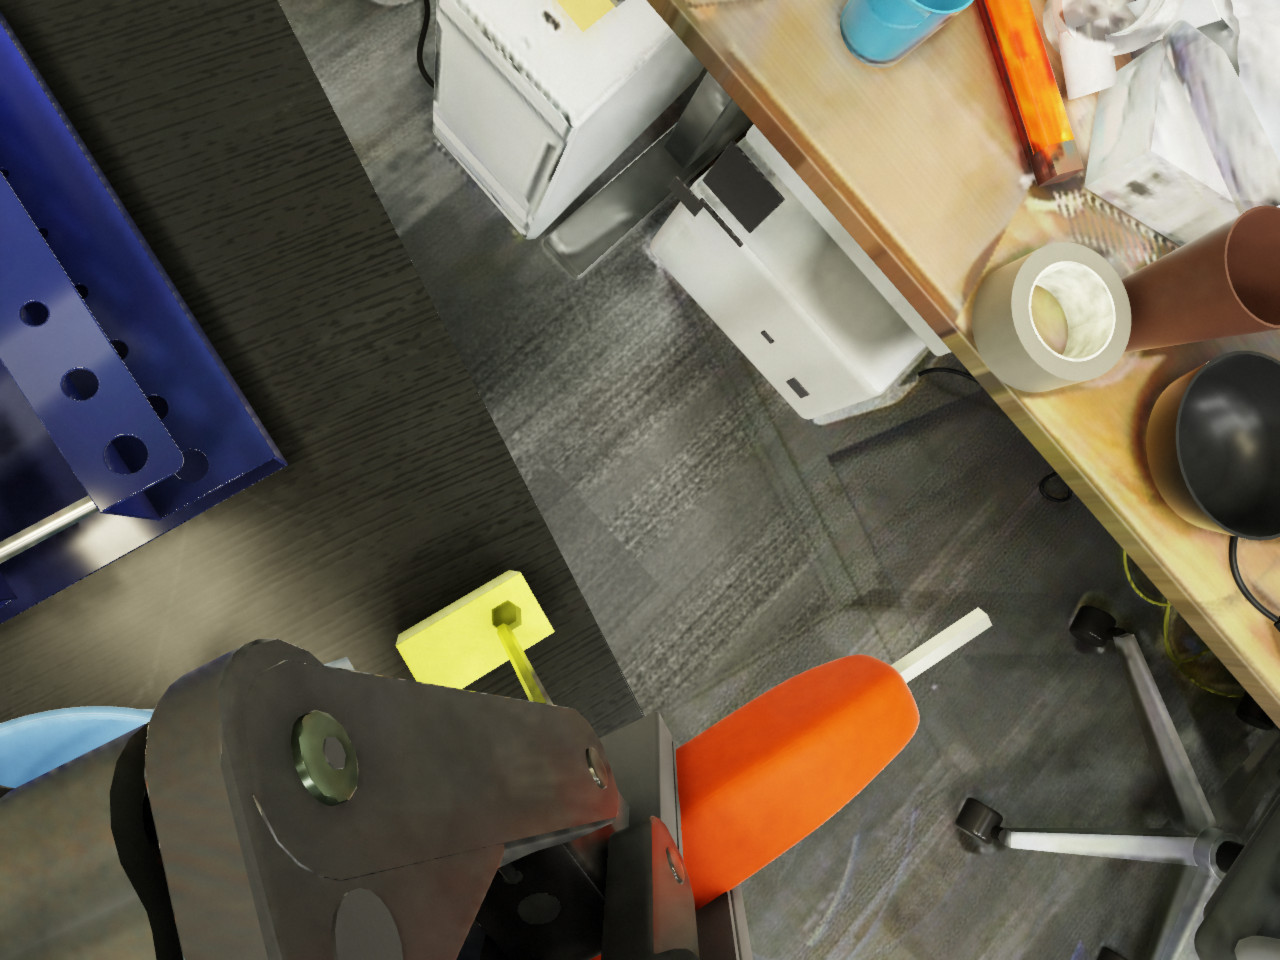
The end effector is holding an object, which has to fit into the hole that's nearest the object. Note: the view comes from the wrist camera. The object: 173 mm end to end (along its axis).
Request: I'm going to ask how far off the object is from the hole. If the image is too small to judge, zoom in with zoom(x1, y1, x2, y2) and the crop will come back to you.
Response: zoom(460, 600, 580, 720)
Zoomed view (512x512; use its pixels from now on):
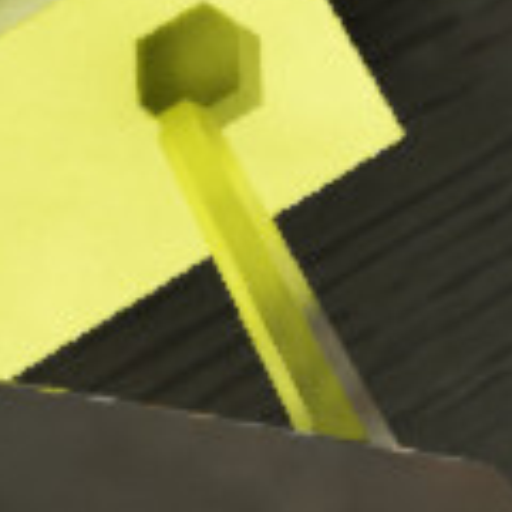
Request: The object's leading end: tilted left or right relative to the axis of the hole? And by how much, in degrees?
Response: Left, 4 deg
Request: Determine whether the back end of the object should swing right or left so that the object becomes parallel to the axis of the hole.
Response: Left
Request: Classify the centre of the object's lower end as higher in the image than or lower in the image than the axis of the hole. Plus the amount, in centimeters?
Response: Lower, 0.4 cm
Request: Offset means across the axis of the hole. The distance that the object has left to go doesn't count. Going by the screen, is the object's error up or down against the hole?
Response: The error is down on the screen.
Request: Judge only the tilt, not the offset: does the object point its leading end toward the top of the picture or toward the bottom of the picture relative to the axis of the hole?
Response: Up
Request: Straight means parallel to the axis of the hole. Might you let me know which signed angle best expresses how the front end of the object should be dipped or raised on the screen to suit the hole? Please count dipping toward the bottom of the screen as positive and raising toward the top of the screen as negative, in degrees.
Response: +6°
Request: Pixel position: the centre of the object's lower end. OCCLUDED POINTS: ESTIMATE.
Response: (183, 126)
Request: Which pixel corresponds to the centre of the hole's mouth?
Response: (199, 72)
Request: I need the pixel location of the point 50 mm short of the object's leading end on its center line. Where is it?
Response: (304, 277)
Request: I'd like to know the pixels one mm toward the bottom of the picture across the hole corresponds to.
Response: 13.0
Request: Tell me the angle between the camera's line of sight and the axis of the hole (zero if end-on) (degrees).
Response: 7 deg
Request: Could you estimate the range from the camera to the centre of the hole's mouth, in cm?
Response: 29.4 cm
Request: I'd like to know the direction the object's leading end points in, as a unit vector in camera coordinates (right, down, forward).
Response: [-0.31, -0.03, 0.95]
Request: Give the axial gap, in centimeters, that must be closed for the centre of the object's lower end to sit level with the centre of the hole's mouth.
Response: Can't tell exactly when looking along the axis: roughly 0 to 0.7 cm. A look from the side would help.
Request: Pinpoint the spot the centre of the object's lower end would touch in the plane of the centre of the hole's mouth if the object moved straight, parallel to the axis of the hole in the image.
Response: (182, 125)
